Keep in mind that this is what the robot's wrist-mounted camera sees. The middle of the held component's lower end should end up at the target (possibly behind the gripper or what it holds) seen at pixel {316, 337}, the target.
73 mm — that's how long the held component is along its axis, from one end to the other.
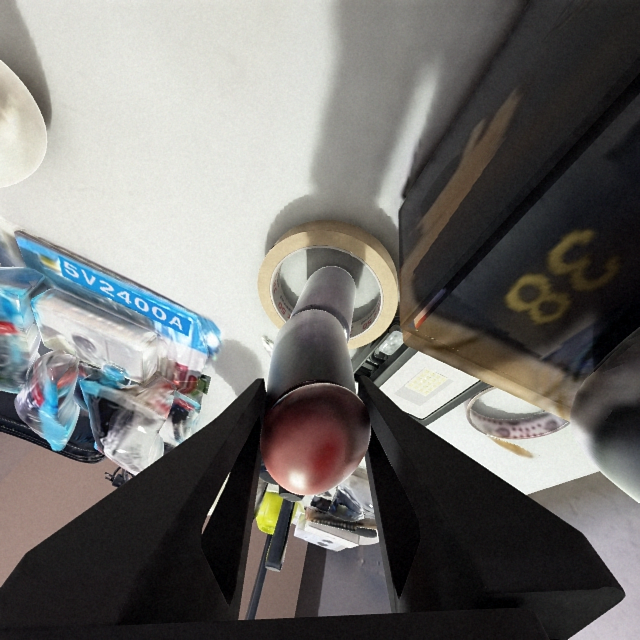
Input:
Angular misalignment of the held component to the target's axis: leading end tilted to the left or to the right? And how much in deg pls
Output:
9.0° left
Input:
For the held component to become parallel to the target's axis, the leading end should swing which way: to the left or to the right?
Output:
right
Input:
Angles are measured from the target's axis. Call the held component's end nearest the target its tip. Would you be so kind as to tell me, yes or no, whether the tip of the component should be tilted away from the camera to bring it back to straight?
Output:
No
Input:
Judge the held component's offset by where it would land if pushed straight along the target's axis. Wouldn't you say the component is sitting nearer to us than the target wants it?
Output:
Yes
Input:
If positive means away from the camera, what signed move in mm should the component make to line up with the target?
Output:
+5 mm
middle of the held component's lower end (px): [309, 350]
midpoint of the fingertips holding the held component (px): [312, 388]
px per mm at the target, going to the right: 1.6
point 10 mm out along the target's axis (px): [312, 348]
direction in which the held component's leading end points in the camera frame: [-0.05, -0.37, 0.93]
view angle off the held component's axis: 28.3°
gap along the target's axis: 17 mm
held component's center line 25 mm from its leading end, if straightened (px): [297, 386]
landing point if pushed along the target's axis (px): [315, 330]
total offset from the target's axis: 5 mm
